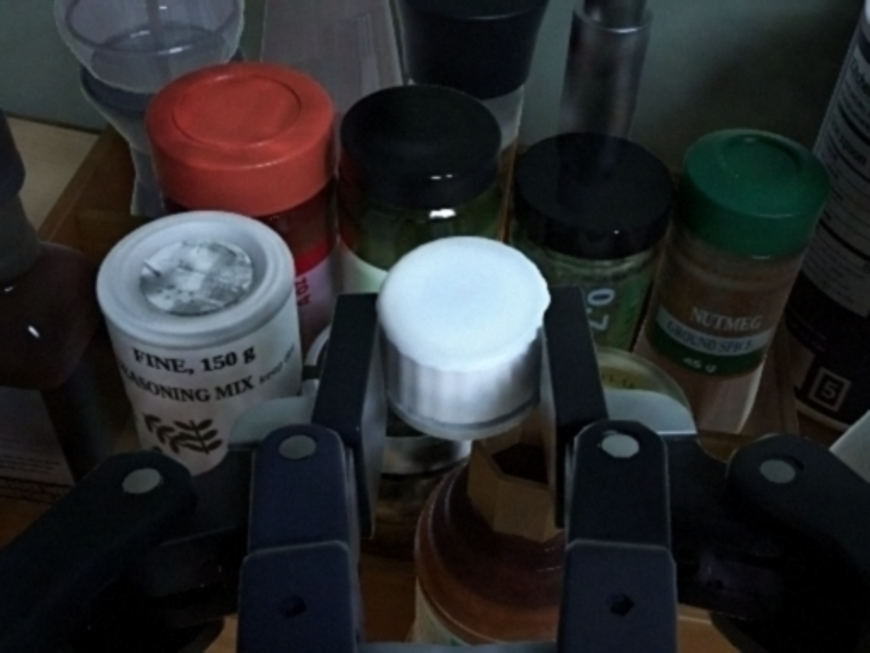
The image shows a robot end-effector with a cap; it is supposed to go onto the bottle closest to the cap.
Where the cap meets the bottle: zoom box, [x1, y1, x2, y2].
[140, 123, 670, 653]
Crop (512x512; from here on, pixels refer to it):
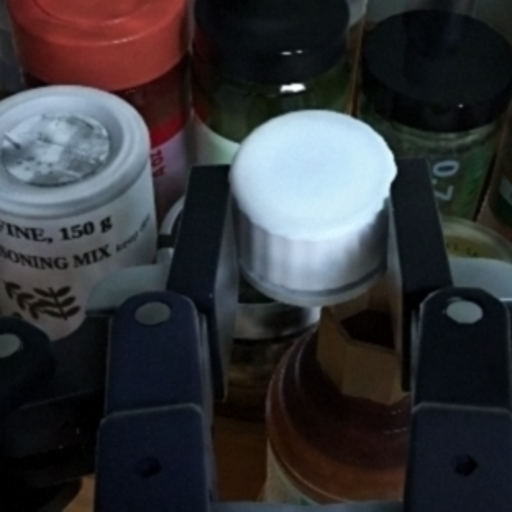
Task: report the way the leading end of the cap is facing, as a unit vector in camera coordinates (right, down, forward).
[0.04, 0.61, 0.79]
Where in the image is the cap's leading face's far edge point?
(322, 171)
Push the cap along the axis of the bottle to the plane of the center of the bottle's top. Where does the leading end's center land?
(309, 293)
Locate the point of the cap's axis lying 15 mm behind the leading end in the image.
(312, 184)
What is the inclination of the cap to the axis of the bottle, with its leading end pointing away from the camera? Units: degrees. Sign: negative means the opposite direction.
7
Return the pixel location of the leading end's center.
(313, 236)
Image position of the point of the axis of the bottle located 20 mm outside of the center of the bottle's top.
(396, 231)
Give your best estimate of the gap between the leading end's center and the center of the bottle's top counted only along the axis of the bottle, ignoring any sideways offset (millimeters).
16.5 mm
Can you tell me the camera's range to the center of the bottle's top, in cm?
19.1 cm
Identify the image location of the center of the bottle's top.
(384, 301)
